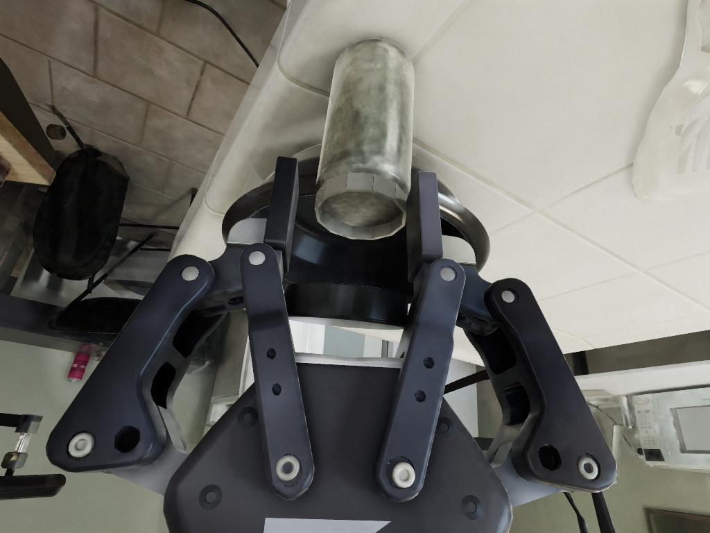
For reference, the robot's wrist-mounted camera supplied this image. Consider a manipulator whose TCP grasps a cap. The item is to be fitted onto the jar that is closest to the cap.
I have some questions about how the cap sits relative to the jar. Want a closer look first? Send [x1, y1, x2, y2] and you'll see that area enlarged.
[210, 90, 460, 340]
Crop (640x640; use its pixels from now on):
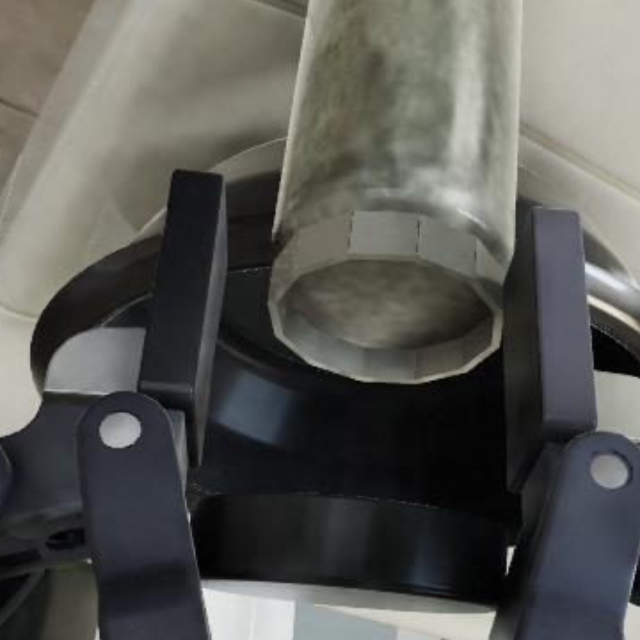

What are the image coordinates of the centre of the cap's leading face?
(350, 520)

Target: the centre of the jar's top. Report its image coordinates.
(385, 325)

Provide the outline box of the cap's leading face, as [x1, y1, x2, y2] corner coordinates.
[193, 490, 508, 542]

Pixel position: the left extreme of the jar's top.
(267, 314)

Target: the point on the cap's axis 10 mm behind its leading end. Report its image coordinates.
(344, 590)

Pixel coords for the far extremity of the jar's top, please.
(379, 383)

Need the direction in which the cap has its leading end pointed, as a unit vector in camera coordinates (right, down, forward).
[0.09, -0.98, 0.20]

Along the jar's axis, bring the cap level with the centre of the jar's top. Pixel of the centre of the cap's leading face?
(372, 302)

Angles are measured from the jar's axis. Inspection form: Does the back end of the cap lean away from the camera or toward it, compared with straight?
The back end leans 14.1° away from the camera.

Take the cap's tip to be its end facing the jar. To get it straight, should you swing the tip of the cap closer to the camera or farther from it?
farther

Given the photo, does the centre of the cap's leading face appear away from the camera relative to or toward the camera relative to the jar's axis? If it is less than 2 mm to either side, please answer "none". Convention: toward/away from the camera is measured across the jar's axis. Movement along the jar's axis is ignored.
Toward

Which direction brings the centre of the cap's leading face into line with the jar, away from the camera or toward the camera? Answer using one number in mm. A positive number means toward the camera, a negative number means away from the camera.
-6.2

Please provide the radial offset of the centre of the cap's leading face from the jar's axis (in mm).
6.7 mm
